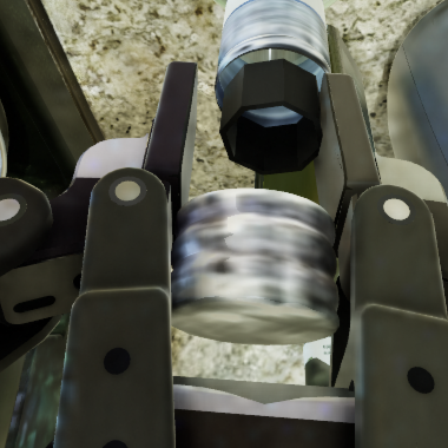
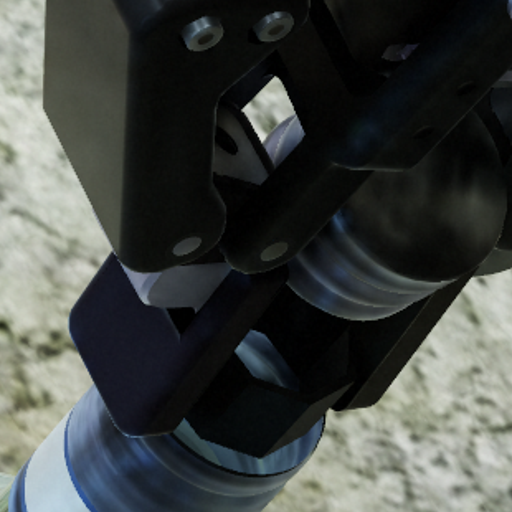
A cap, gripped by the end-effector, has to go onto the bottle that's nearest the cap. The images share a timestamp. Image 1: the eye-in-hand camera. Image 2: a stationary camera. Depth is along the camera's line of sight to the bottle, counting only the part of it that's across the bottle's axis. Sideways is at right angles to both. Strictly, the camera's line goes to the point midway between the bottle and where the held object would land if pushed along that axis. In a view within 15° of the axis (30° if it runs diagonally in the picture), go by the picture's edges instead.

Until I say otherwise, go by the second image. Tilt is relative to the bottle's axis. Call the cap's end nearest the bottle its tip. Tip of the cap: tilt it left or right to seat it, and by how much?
Right by 11.6°
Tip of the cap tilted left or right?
Left
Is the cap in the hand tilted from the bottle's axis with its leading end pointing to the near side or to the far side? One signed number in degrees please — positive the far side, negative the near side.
6.6
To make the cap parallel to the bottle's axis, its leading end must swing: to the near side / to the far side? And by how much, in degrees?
6.6° to the near side
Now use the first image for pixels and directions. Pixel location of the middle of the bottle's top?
(272, 140)
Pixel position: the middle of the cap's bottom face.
(254, 222)
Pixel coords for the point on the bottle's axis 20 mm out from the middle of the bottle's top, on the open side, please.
(271, 213)
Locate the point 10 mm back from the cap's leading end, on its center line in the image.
(252, 276)
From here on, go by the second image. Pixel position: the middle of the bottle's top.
(284, 326)
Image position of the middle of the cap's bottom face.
(340, 216)
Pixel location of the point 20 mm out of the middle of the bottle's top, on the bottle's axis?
(353, 250)
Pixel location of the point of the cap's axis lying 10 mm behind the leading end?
(382, 191)
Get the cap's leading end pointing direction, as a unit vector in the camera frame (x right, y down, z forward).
[-0.57, 0.29, 0.77]
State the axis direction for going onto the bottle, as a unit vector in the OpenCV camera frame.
[-0.48, 0.50, 0.72]
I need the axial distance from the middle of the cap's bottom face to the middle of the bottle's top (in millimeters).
25
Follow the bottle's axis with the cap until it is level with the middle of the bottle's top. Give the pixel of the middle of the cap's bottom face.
(255, 311)
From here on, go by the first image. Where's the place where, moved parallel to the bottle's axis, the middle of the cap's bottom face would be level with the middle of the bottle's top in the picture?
(258, 129)
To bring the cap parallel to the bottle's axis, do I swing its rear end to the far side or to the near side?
near side
